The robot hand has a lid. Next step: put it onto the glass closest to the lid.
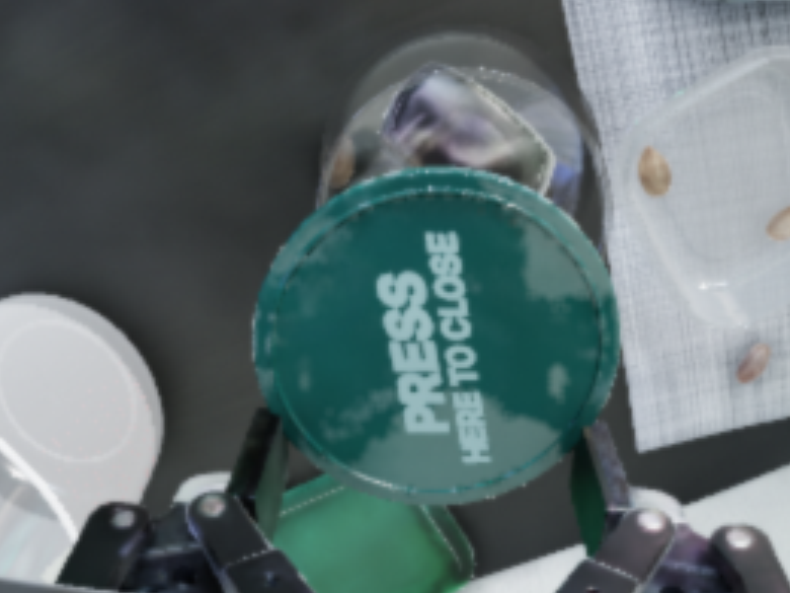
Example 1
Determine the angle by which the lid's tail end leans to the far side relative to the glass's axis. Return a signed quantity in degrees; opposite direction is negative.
1
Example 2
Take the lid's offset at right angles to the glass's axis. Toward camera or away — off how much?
29.5 mm away from the camera.
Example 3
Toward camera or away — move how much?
29.5 mm toward the camera.
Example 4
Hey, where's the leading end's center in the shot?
(436,346)
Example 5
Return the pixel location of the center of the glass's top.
(465,217)
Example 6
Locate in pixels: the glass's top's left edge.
(315,220)
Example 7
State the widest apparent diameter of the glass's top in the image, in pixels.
298 px
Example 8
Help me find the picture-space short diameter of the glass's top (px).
285 px
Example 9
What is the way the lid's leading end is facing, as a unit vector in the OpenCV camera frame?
[-0.01, -0.44, 0.90]
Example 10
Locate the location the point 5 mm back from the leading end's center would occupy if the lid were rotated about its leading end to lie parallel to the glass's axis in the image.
(436,354)
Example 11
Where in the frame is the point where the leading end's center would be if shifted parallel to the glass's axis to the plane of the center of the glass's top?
(436,331)
